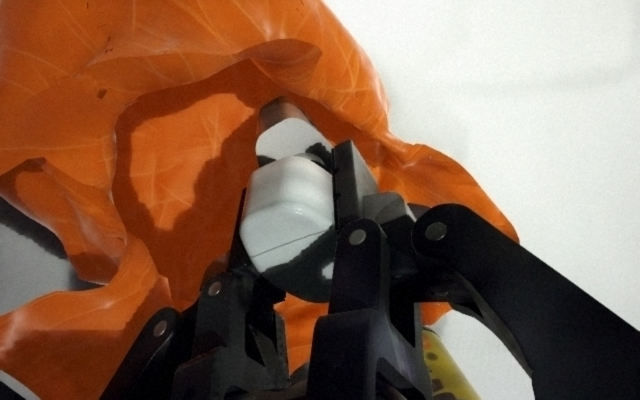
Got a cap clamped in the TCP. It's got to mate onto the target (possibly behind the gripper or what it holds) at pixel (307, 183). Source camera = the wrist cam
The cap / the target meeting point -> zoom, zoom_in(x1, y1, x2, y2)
zoom_in(180, 80, 380, 280)
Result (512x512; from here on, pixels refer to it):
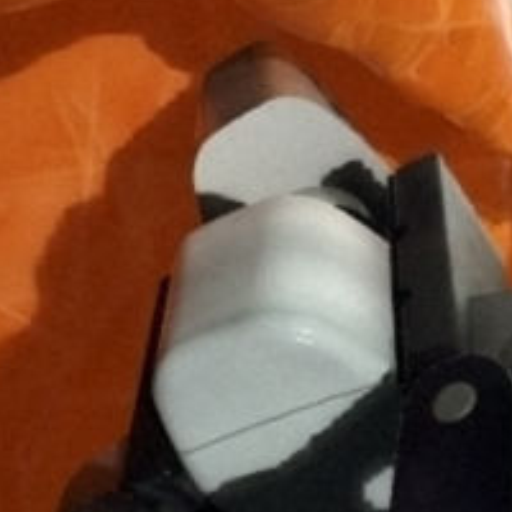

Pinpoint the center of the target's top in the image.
[326, 264]

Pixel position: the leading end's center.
[327, 335]

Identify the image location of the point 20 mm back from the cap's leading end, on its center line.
[324, 460]

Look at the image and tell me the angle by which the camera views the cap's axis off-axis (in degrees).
45°

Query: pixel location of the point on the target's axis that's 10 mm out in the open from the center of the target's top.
[333, 287]

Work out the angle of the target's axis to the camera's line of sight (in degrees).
18°

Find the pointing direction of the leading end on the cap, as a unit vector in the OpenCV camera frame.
[-0.01, -0.68, 0.73]

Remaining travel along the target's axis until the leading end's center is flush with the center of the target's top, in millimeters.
18.1 mm

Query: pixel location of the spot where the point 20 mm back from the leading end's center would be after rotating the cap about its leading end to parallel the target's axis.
[346, 403]

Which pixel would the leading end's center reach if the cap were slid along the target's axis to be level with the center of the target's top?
[314, 290]

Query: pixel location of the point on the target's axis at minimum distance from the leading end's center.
[341, 307]

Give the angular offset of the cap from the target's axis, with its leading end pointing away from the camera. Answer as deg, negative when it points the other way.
-21

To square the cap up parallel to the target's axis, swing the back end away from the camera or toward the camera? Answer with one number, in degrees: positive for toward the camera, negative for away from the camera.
21

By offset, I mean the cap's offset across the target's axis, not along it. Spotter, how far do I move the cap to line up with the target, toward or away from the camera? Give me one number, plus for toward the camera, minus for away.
+3.1 mm

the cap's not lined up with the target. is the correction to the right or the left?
to the right

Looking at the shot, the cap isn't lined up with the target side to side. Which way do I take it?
Right
